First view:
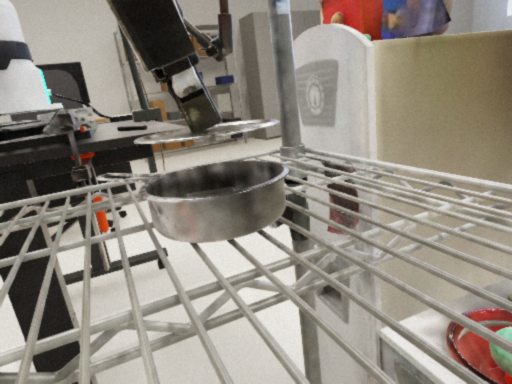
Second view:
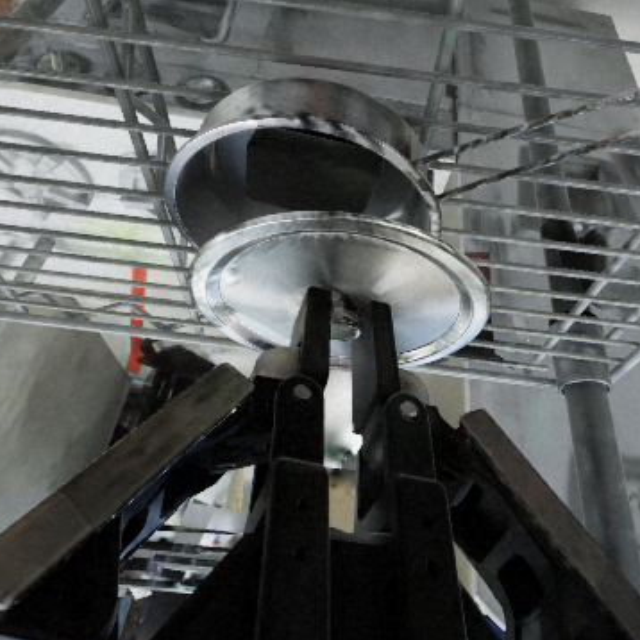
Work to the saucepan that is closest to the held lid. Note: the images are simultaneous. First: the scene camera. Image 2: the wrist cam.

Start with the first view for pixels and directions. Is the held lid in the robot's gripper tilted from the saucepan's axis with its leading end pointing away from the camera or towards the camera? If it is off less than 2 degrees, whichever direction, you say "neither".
neither
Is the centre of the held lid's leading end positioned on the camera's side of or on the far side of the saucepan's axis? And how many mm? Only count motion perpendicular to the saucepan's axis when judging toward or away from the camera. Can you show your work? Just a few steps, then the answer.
The first view: leading end at (208, 132), saucepan at (215, 175)
The second view: leading end at (340, 304), saucepan at (303, 226)
Let g be the gap along the axis, d the offset away from the first view's camera, and s the offset to the right in the first view
s ≈ 0.2 mm
In the first view it looks 30.2 mm out along the axis: 0.98 g + 0.22 d = 30.2
In the second view it looks 17.4 mm across the axis (right is positive): 0.99 d - 0.16 s = 17.4
Solving: g = 26.9 mm, d = 17.6 mm
So: far side, 17.6 mm
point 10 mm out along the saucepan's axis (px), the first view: (212, 161)
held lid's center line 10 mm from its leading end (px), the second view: (337, 330)
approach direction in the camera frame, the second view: [0.08, -0.78, 0.63]
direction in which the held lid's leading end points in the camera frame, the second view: [0.06, -0.78, 0.62]
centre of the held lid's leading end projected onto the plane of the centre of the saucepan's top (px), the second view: (348, 240)
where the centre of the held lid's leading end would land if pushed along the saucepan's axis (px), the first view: (214, 170)
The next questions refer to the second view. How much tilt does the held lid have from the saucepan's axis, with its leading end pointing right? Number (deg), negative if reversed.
-1
